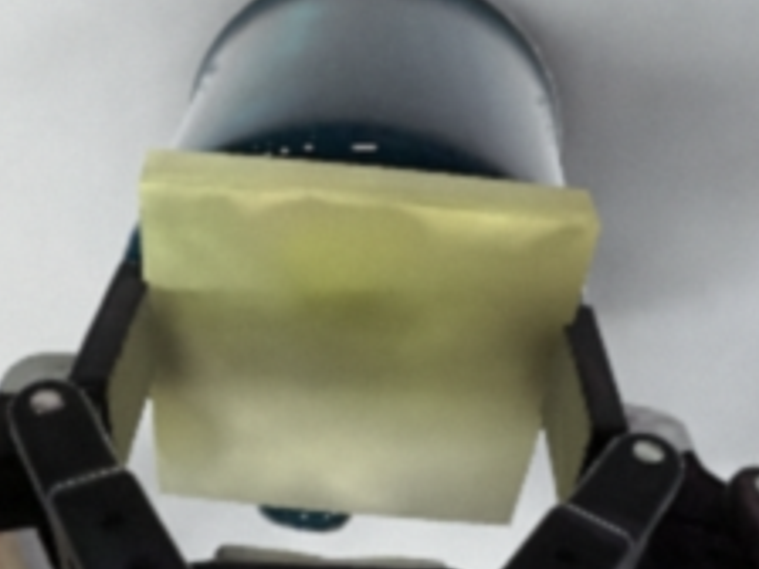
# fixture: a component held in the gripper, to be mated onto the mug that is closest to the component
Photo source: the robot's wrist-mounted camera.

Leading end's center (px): (347, 341)
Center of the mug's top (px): (346, 350)
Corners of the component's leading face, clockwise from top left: (147, 140), (588, 191), (503, 494), (162, 457)
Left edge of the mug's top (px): (118, 322)
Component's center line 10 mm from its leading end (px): (344, 375)
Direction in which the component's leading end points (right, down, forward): [0.02, -0.62, 0.78]
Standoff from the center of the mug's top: 3 mm
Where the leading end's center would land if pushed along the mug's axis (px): (348, 333)
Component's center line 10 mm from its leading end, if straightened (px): (343, 375)
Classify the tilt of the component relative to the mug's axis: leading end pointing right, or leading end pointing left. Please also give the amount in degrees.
0°
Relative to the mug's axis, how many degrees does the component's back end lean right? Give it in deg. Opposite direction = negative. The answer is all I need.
0
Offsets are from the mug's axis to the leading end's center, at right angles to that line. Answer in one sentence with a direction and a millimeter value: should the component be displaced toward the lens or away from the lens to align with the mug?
It should be displaced 4 mm away from the lens.
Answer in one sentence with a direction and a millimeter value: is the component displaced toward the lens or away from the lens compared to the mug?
It is displaced 4 mm toward the lens.
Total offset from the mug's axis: 4 mm
